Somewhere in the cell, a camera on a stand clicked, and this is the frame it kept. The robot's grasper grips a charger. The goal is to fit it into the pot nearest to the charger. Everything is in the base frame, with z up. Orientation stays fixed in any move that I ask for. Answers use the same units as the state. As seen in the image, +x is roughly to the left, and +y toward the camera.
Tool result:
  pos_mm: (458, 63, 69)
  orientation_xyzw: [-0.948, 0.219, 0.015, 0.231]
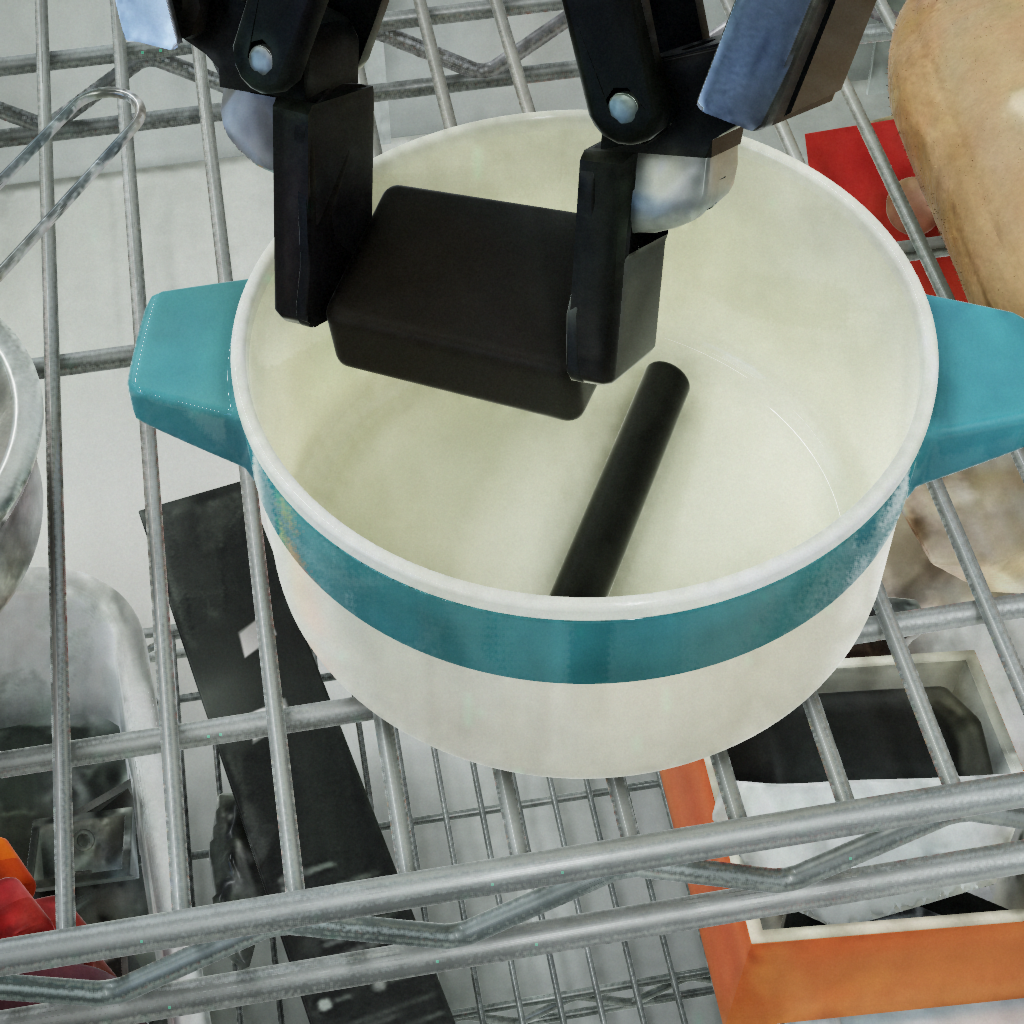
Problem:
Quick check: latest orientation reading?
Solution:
[-0.948, 0.219, 0.015, 0.231]
